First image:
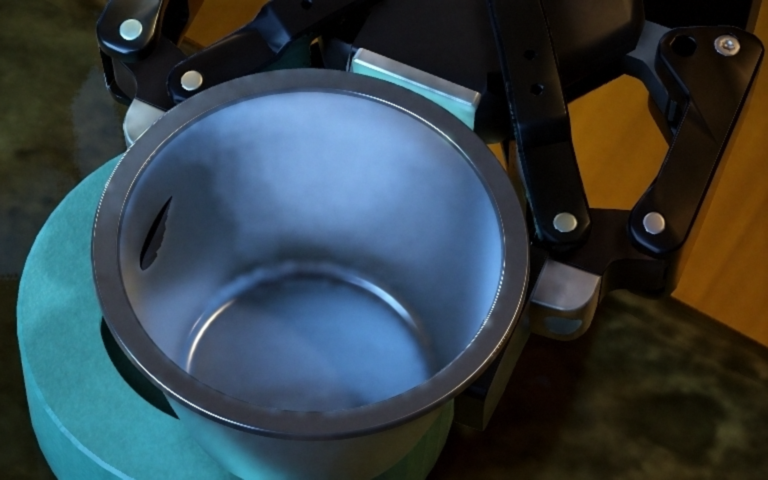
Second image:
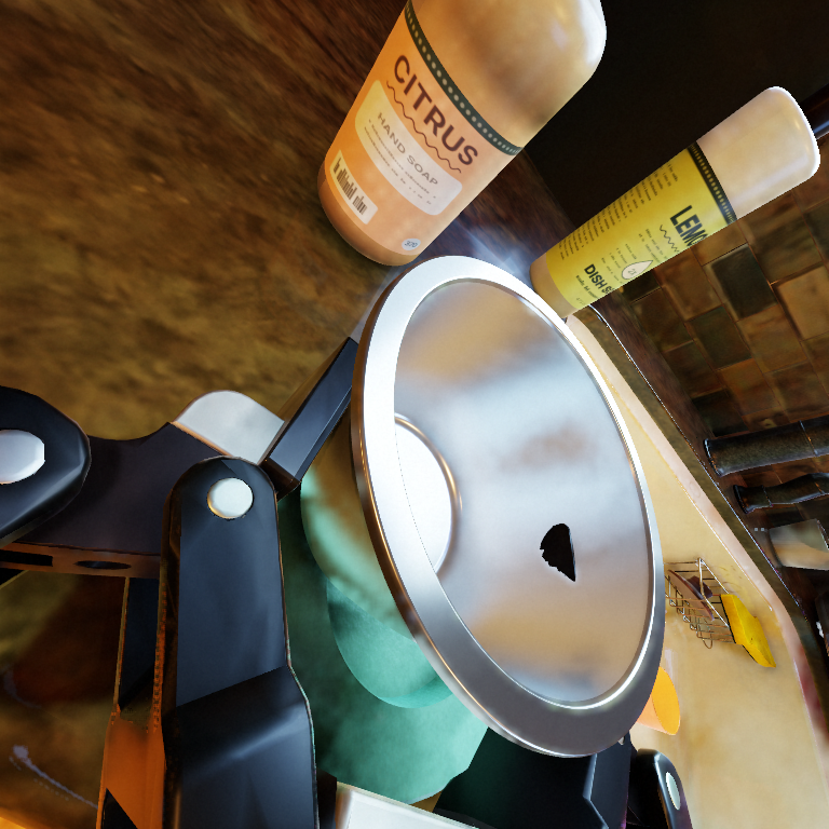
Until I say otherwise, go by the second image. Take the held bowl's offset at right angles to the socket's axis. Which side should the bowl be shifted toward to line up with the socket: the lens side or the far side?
the far side
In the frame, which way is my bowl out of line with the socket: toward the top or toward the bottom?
top
